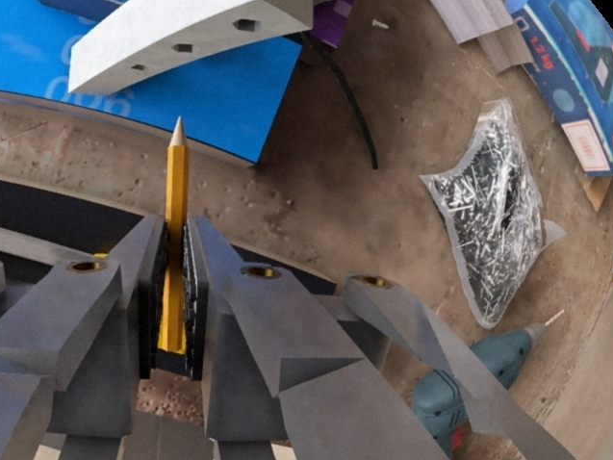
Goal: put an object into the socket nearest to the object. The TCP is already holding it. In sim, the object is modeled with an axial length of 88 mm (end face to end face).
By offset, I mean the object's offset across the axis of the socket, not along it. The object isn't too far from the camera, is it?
No, it isn't.
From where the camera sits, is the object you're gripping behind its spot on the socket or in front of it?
In front
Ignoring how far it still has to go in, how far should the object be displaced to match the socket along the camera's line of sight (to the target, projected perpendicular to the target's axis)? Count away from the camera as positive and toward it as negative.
+1.8 mm
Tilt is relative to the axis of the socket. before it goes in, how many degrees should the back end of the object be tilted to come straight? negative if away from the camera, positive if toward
-5°
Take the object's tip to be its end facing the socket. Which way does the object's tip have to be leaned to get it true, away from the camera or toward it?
Toward
